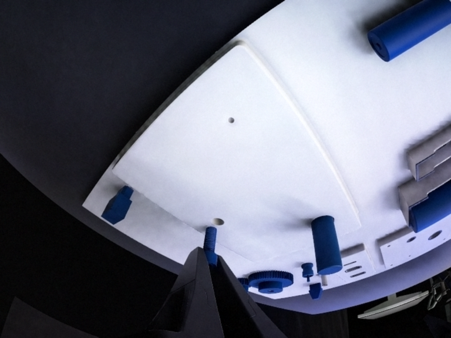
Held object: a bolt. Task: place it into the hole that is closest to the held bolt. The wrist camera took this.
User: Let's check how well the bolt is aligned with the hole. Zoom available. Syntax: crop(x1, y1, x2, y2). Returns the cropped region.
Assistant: crop(150, 170, 250, 270)
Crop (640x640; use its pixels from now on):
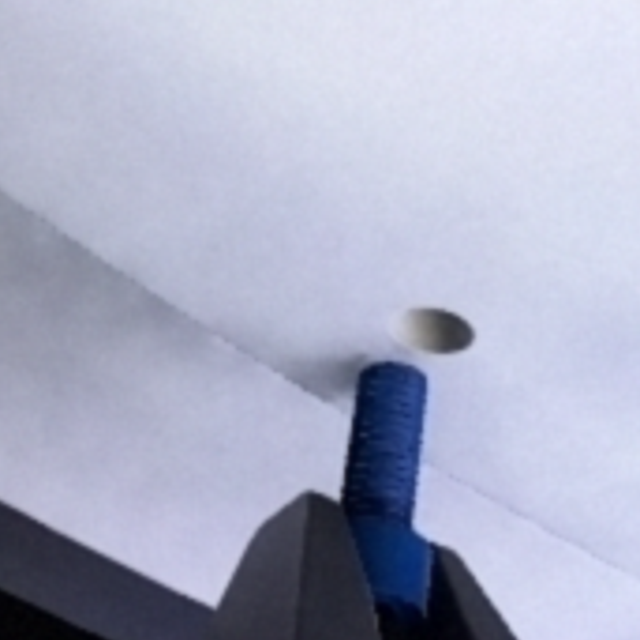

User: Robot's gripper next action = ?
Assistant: Swing the bolt's tail end 2° left, pivoting on its leading end. Move the bolt 3.3 mm right and 10.5 mm toward the camera. Then guide it straight in.

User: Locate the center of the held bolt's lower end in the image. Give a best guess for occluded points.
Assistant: (393, 379)

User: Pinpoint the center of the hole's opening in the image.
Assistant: (431, 332)

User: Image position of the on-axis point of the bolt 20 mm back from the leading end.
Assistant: (372, 538)

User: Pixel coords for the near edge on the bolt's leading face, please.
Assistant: (396, 361)

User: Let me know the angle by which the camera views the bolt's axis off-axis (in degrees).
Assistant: 59°

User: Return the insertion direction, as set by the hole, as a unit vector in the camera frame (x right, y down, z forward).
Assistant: [0.11, -0.68, 0.73]

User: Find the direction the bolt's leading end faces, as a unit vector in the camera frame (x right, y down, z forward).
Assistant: [0.07, -0.67, 0.74]

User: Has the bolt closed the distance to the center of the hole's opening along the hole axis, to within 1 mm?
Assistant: yes

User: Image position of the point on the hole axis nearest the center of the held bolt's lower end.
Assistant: (430, 337)

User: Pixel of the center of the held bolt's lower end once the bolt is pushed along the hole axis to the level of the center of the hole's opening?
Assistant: (394, 374)
